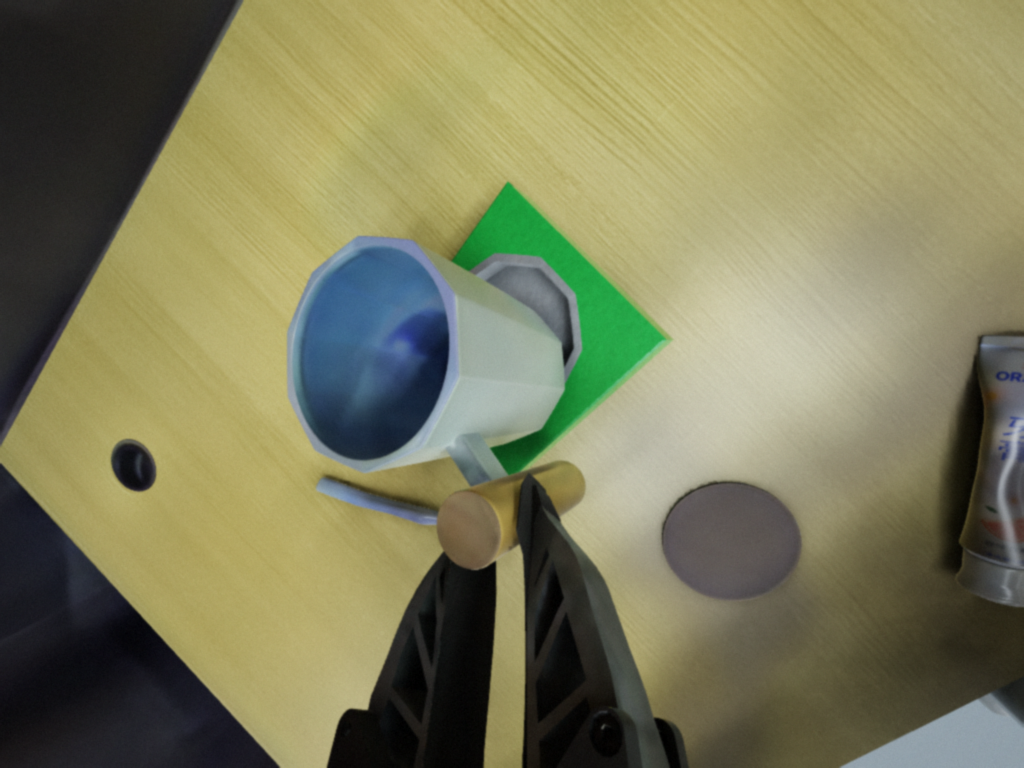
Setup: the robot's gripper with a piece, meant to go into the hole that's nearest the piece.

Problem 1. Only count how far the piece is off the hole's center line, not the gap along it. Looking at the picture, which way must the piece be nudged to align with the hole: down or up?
Up

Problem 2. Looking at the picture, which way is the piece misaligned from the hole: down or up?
Down

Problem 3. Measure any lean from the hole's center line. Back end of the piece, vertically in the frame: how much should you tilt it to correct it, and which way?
8.6°, down

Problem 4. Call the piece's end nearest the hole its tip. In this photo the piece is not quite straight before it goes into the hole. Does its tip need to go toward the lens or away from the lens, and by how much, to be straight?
Toward the lens, 2.6°

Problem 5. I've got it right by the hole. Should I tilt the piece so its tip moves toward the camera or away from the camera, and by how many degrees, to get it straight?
Tip toward the camera, 2.6°
